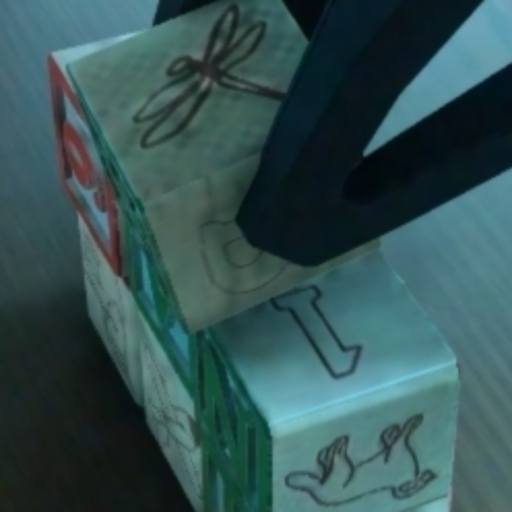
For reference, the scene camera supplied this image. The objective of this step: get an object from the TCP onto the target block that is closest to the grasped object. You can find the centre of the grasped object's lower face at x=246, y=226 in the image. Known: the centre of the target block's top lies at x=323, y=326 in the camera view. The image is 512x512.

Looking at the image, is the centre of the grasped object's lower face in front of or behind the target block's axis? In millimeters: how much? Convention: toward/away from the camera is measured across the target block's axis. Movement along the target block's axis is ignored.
Behind, 10.7 mm
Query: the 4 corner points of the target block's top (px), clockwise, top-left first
x=187, y=292, x=374, y=237, x=463, y=362, x=265, y=426
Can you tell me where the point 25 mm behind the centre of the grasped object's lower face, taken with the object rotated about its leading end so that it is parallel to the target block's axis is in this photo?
x=244, y=85
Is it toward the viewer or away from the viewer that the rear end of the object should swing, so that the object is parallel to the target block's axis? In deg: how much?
Away, 10°
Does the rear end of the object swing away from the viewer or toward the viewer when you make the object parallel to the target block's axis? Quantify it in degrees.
Away, 10°
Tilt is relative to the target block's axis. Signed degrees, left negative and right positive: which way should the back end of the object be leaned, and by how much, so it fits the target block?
+10°
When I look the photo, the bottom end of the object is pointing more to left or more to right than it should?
right
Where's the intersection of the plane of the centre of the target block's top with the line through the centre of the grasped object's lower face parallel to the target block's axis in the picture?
x=247, y=276
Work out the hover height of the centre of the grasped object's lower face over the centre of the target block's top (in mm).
9.8 mm
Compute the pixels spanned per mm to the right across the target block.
7.0
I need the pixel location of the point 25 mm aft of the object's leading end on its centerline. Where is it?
x=211, y=108
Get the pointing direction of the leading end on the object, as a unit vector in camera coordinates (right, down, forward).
[0.10, 0.60, 0.79]
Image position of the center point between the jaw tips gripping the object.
x=219, y=169
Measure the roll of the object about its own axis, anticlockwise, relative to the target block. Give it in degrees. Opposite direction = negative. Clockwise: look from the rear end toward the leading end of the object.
-1
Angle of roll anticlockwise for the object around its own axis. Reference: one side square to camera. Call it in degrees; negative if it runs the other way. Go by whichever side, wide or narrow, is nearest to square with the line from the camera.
10
